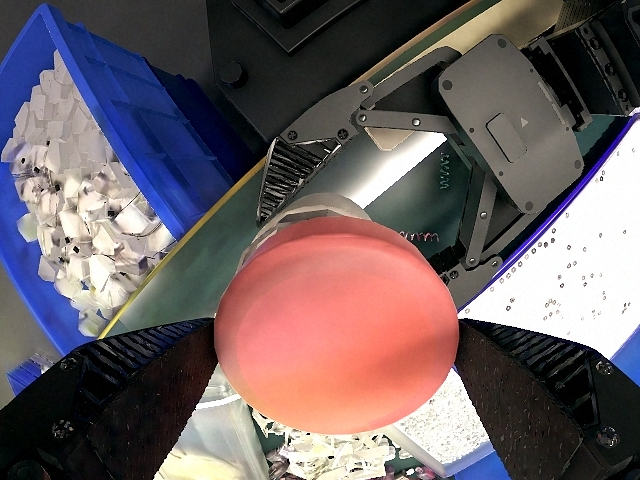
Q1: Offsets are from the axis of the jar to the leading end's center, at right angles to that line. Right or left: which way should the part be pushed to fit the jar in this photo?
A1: It should be pushed to the left.
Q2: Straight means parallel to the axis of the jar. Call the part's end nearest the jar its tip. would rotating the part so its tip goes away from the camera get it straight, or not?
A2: yes
